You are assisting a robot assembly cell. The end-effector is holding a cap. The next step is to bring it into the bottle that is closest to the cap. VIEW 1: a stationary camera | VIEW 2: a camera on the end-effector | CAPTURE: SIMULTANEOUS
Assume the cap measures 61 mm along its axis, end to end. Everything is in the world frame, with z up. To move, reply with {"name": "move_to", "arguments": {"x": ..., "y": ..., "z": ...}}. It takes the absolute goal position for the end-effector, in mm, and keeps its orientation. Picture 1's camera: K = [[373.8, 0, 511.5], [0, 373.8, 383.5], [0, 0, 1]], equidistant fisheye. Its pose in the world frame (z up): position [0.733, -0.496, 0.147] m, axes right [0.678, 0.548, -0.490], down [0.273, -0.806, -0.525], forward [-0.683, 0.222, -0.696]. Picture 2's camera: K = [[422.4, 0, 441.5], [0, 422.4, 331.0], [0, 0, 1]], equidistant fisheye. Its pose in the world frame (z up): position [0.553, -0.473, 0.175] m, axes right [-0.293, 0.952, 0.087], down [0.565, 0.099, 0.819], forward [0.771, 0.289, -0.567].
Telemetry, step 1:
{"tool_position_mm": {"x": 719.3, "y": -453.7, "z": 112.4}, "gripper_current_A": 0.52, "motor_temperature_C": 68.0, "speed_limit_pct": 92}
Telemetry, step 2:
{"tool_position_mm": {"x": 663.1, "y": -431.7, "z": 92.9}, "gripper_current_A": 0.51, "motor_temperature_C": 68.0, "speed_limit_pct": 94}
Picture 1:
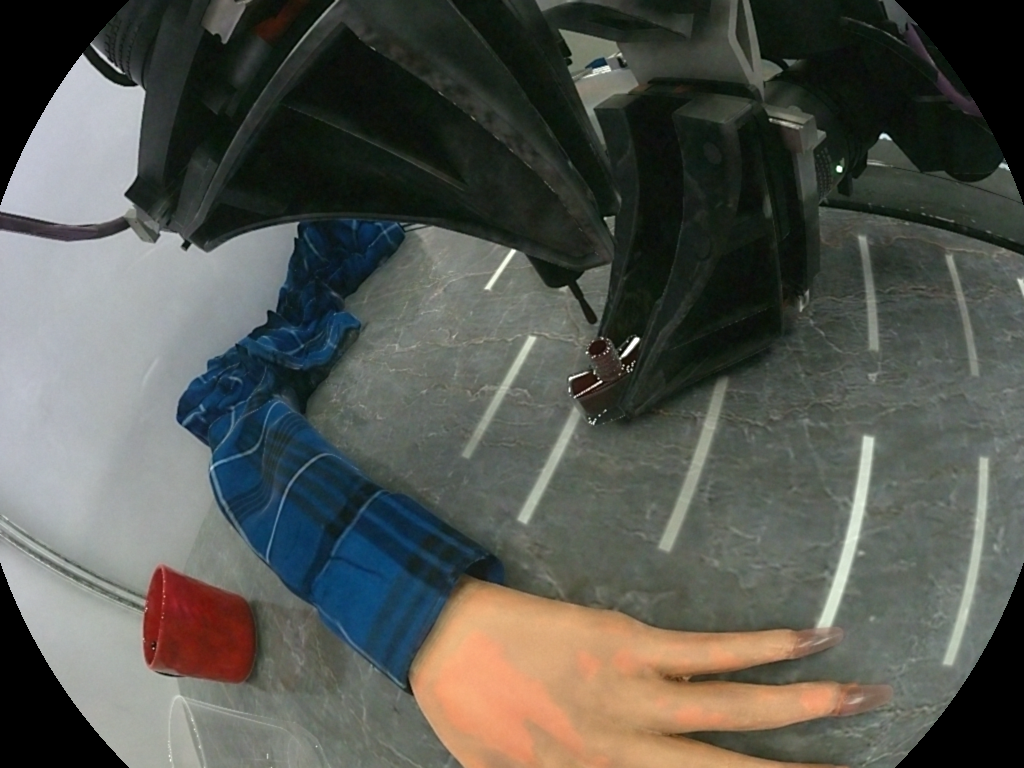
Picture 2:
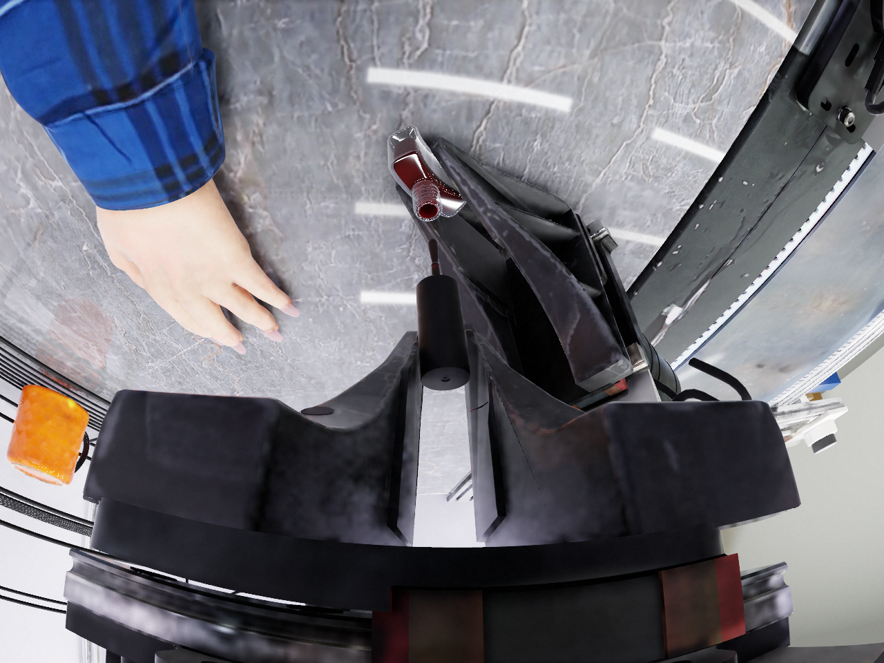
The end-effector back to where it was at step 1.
{"name": "move_to", "arguments": {"x": 719.3, "y": -453.7, "z": 112.4}}
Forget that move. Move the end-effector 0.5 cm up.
{"name": "move_to", "arguments": {"x": 663.1, "y": -431.7, "z": 97.9}}
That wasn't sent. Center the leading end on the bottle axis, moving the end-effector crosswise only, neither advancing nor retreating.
{"name": "move_to", "arguments": {"x": 660.0, "y": -433.3, "z": 92.9}}
